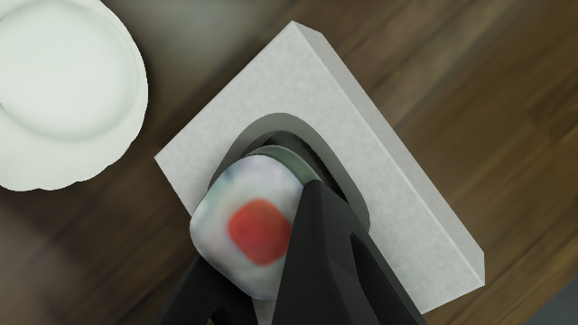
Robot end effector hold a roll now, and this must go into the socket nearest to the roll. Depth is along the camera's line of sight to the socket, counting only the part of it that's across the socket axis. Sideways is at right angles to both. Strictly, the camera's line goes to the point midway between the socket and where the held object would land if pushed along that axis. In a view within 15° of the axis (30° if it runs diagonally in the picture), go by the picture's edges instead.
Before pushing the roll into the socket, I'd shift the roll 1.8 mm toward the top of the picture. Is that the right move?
Not yet. Tilt the roll's tail end 8° toward the top of the picture and 6° to the far side, pivoting on its leading end. Then make that move, and push it straight in.
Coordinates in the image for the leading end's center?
(276, 213)
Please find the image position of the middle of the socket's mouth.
(280, 204)
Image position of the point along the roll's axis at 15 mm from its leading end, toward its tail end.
(257, 235)
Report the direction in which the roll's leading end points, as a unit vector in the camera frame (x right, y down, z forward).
[0.27, -0.21, 0.94]
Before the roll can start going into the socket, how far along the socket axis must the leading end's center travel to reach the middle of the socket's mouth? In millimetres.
5.7 mm
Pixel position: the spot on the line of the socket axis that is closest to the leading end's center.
(271, 209)
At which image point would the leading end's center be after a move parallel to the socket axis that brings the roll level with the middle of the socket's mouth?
(286, 208)
